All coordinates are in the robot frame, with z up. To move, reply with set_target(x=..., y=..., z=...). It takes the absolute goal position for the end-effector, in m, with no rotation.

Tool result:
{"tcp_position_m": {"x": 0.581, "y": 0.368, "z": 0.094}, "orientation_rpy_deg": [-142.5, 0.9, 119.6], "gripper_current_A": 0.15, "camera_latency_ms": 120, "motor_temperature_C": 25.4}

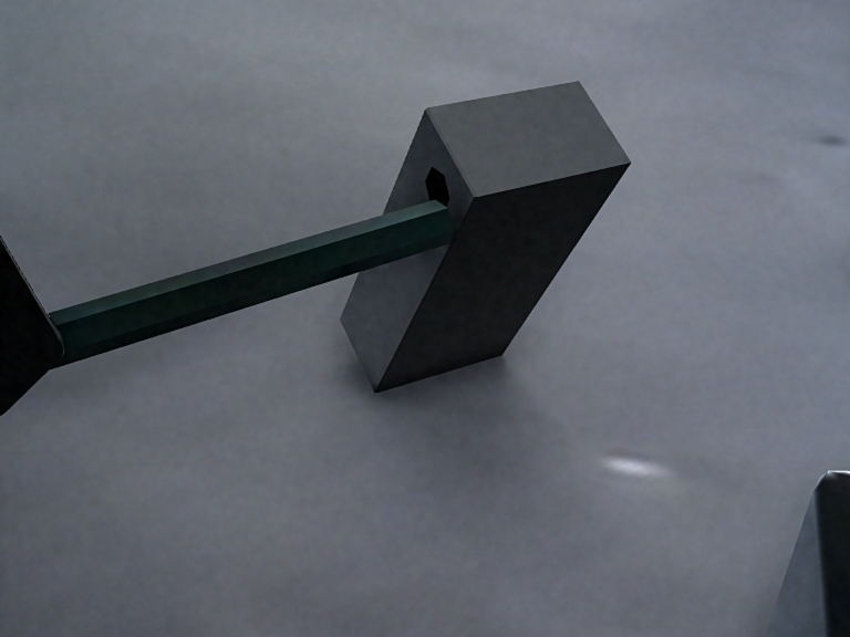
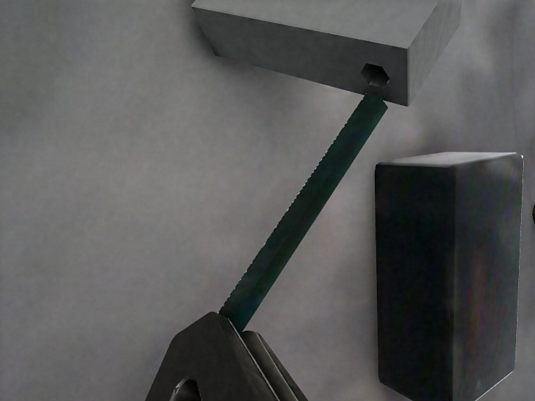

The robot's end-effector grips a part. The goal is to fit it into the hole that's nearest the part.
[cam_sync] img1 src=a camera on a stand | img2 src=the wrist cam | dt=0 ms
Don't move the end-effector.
set_target(x=0.581, y=0.368, z=0.094)
